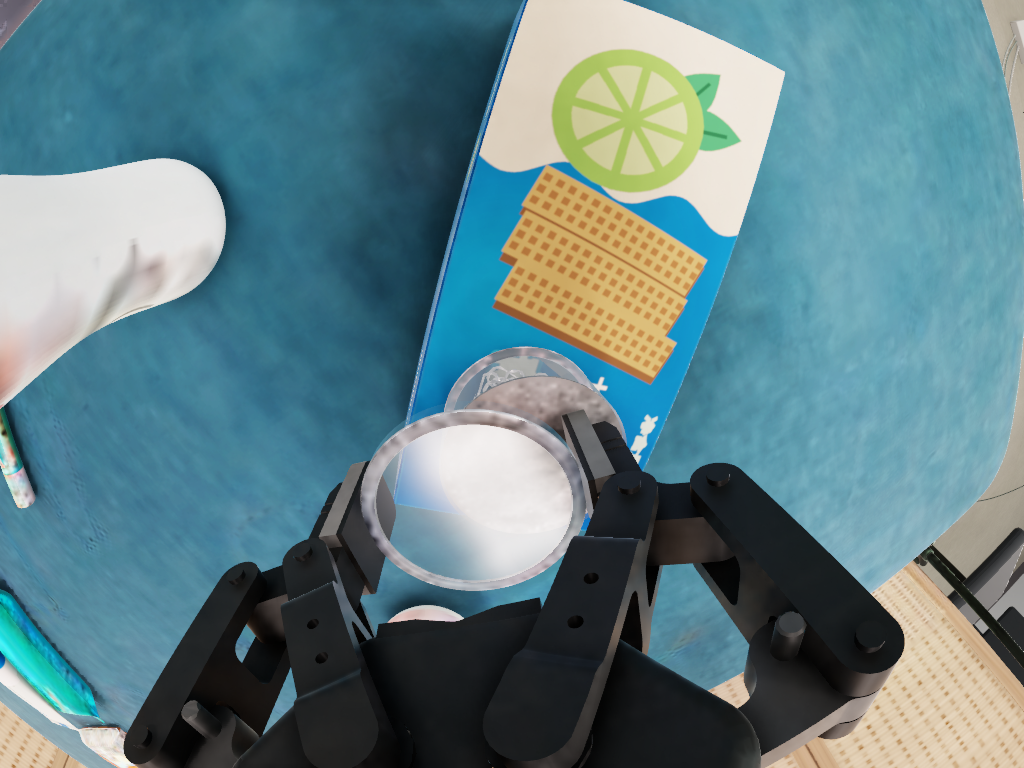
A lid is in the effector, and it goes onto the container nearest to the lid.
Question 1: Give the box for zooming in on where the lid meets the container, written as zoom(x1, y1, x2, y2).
zoom(160, 240, 650, 730)
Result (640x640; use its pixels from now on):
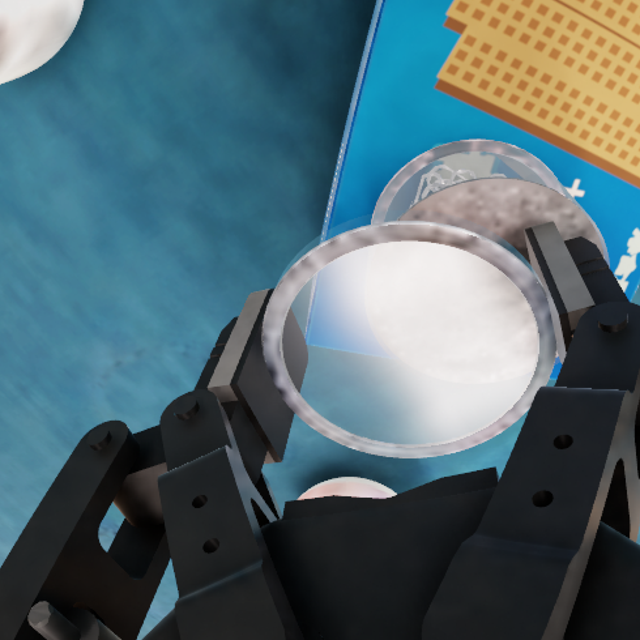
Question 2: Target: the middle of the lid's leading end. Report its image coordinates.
(409, 339)
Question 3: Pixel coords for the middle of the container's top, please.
(489, 291)
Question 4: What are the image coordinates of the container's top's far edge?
(504, 383)
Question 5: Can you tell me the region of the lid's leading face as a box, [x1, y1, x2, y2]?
[268, 210, 551, 439]
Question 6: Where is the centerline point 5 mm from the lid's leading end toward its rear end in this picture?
(409, 353)
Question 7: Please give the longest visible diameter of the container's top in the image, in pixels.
249
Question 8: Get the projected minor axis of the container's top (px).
207
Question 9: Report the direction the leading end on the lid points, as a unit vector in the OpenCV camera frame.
[-0.07, -0.38, 0.92]
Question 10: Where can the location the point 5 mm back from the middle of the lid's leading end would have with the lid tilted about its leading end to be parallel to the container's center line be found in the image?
(411, 354)
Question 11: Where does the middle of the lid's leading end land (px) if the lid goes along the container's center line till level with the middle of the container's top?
(405, 299)
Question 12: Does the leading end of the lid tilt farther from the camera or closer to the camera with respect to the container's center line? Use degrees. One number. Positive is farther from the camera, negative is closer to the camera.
1
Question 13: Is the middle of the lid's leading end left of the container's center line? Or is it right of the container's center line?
left
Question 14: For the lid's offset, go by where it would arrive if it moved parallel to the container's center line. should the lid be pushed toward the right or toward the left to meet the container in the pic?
toward the right
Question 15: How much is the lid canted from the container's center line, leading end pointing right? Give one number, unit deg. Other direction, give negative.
3
